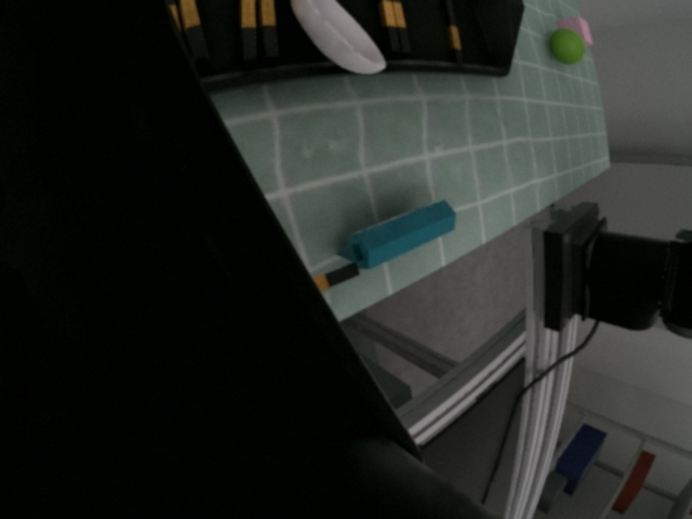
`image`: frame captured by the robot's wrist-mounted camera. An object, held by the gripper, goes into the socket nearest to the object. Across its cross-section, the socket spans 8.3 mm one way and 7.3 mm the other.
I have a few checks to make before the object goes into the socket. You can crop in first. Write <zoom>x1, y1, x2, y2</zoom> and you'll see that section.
<zoom>300, 220, 410, 330</zoom>
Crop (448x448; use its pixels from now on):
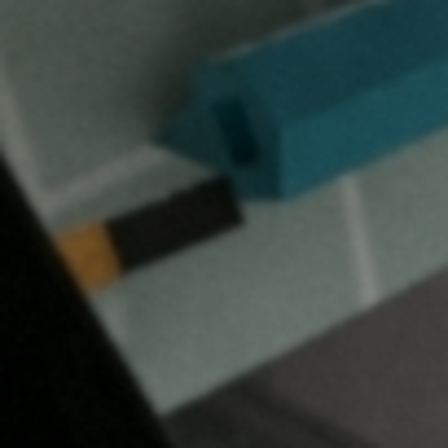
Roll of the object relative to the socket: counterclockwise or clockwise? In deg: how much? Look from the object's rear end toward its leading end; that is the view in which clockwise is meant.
Unclear from this view: probably between 13.0 degrees clockwise and 21.0 degrees counterclockwise. A closer look or another angle would help.
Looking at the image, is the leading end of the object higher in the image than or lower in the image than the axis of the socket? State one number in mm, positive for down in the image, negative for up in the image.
6.4
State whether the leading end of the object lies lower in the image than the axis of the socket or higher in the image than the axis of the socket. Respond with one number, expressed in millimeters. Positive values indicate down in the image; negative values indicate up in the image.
6.4
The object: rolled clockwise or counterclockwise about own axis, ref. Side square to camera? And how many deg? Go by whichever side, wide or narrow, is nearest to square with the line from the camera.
Unclear from this view: probably between 14.0 degrees clockwise and 20.0 degrees counterclockwise. A closer look or another angle would help.
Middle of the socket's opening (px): (236,133)
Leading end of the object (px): (227,201)
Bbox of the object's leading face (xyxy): [203, 169, 251, 231]
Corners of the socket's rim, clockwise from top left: (209,101), (240,96), (265,167), (233,169)
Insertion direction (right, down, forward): [0.83, -0.36, 0.43]
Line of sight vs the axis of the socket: 62.5 degrees
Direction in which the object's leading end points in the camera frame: [0.76, -0.28, 0.59]
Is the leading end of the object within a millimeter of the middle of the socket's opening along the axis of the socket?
No
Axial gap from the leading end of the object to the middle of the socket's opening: 4.4 mm
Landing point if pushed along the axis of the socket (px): (259,186)
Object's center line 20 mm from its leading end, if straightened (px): (70,271)
